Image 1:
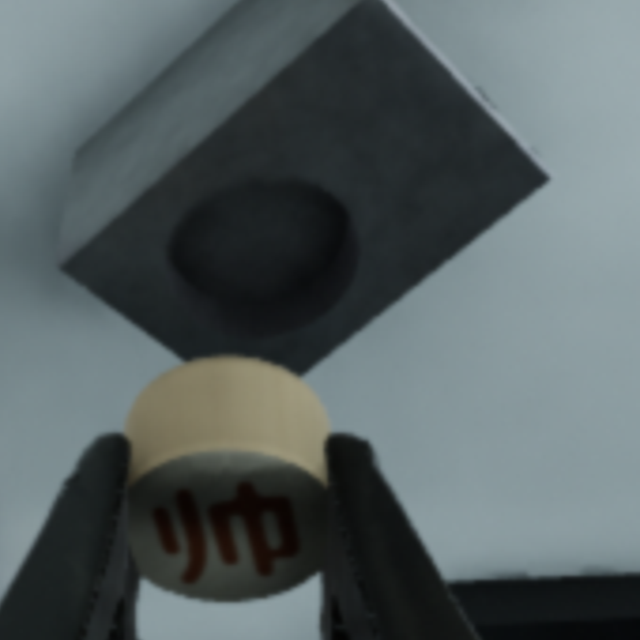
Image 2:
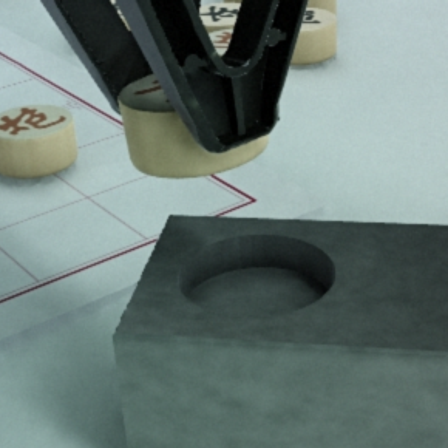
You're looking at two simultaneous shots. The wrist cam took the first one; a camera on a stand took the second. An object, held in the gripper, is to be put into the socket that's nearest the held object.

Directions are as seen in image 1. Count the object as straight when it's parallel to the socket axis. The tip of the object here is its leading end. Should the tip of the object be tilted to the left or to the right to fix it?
The tip should be tilted to the left.
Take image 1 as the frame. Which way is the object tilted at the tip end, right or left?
Right
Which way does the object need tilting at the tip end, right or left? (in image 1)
Left
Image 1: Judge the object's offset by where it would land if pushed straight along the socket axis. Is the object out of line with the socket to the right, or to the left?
left
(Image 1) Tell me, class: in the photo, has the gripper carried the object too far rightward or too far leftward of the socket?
It has carried it too far leftward.
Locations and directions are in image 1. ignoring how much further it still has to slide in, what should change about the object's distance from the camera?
make it closer
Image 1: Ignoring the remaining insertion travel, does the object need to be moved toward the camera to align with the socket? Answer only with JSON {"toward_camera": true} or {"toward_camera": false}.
{"toward_camera": true}
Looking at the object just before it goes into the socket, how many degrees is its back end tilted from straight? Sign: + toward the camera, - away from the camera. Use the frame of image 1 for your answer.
-2°
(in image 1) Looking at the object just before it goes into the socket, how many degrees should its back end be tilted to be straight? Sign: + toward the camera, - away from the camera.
+2°
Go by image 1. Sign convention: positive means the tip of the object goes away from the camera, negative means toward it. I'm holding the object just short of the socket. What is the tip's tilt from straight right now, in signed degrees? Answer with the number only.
-2
